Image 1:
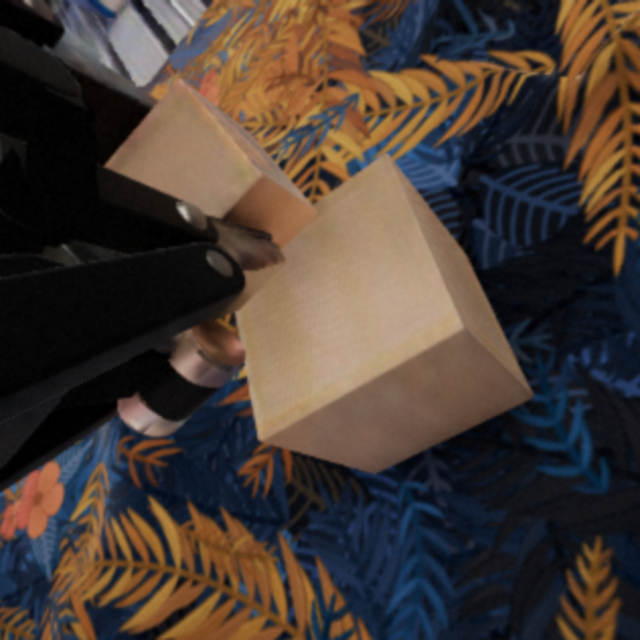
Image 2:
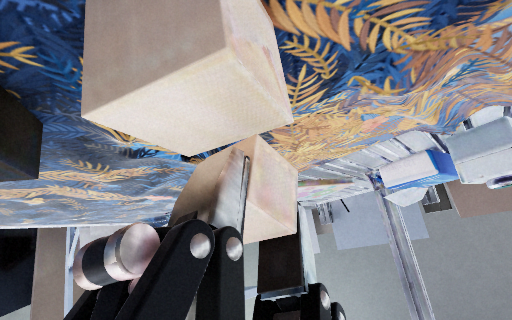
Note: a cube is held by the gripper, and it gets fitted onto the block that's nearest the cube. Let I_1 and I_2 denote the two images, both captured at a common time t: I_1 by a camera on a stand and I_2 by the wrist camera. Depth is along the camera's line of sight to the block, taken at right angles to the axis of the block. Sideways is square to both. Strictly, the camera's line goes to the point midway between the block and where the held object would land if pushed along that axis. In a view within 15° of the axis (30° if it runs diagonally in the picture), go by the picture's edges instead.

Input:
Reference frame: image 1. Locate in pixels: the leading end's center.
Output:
(245, 213)

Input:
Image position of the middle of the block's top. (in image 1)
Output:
(324, 291)

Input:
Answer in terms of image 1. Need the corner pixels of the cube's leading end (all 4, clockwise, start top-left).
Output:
(250, 132), (319, 212), (239, 293), (176, 213)

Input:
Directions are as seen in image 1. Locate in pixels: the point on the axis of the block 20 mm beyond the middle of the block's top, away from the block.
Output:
(274, 254)

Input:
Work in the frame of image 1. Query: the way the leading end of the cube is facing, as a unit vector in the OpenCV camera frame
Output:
[0.27, -0.01, 0.96]

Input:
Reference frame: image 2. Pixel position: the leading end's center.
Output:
(252, 164)

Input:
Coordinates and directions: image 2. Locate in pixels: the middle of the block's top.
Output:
(201, 120)

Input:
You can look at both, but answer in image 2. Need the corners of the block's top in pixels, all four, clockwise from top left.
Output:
(78, 117), (227, 47), (294, 122), (188, 157)

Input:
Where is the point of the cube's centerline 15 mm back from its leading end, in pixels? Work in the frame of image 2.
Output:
(247, 193)

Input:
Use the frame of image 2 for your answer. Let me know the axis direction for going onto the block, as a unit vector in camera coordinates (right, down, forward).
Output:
[-0.15, -0.94, 0.31]

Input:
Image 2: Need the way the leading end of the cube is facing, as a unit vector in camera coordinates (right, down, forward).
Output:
[0.11, -0.79, 0.61]

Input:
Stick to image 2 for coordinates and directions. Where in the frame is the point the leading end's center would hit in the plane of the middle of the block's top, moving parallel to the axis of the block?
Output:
(247, 132)

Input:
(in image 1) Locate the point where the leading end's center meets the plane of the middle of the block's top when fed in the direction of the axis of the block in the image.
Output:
(282, 242)

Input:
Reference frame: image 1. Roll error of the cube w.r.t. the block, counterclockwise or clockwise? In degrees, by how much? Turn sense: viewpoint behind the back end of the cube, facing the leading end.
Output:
14.0° counterclockwise

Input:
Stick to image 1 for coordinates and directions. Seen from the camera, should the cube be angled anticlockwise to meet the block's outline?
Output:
No

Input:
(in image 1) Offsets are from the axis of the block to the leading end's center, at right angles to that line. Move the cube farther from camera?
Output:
No

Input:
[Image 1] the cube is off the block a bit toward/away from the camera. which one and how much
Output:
away, 25.1 mm

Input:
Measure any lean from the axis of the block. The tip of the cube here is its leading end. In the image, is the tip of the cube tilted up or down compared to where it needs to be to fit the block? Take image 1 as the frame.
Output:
up

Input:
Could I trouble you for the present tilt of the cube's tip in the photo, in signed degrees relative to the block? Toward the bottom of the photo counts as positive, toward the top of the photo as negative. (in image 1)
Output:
-6.6°

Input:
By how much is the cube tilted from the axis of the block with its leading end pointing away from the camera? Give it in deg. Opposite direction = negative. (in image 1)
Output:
23.6

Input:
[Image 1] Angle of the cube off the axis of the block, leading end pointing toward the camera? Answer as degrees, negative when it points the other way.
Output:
-23.6

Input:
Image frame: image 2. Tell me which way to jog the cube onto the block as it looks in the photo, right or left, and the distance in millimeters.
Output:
Left, 18.5 millimeters
